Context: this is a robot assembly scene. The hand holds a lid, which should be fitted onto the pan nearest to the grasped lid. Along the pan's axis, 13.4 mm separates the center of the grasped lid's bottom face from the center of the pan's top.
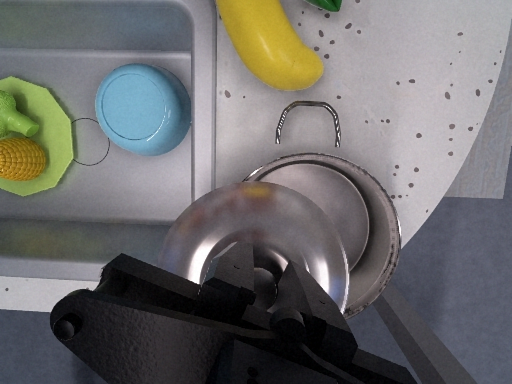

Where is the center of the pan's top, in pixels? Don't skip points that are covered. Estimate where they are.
(307, 244)
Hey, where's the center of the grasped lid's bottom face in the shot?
(254, 277)
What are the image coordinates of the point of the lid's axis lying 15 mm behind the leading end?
(255, 285)
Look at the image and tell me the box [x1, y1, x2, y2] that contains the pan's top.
[217, 152, 402, 328]
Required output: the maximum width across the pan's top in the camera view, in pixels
185
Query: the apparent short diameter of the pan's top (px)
174
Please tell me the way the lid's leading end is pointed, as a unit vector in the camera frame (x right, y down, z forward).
[-0.05, 0.05, 1.00]
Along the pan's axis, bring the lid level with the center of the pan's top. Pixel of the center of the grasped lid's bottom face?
(255, 267)
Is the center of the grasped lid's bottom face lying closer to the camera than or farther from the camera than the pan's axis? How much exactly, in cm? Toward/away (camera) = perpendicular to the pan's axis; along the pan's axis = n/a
1.12 cm farther
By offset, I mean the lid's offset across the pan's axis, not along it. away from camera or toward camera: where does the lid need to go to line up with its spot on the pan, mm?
toward camera, 11.2 mm
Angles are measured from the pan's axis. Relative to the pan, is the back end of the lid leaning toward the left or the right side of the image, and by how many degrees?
Toward the right side, 7 degrees
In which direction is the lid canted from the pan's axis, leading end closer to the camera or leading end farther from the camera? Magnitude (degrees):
11° farther
